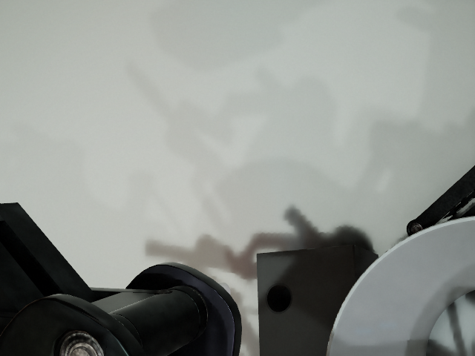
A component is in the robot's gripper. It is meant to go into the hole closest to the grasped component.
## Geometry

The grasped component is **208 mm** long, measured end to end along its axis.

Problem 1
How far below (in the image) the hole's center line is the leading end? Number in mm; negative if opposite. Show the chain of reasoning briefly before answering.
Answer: Leading end at [222, 293], hole at [279, 298]
Gap along the axis ≈ 29.1 mm
Pushed straight in, it lands at [257, 296]
Its miss has a component of 0.3 px toward the top of the picture
Scale that way ≈ 2.52 px/mm
Offset = 0.3 / 2.52 = 0.1 mm
=> -0.1

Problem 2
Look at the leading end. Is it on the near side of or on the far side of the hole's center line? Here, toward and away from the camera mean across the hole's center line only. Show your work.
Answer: Leading end at [222, 293], hole at [279, 298]
Gap along the axis ≈ 29.1 mm
Pushed straight in, it lands at [257, 296]
Its miss has a component of 21.5 px to the far side
Scale that way ≈ 2.24 px/mm
Offset = 21.5 / 2.24 = 9.6 mm
=> far side

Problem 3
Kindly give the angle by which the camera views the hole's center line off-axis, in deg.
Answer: 24

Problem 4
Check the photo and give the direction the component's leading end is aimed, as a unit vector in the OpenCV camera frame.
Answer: [0.59, 0.09, 0.80]

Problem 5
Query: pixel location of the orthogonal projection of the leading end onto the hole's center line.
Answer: [245, 295]
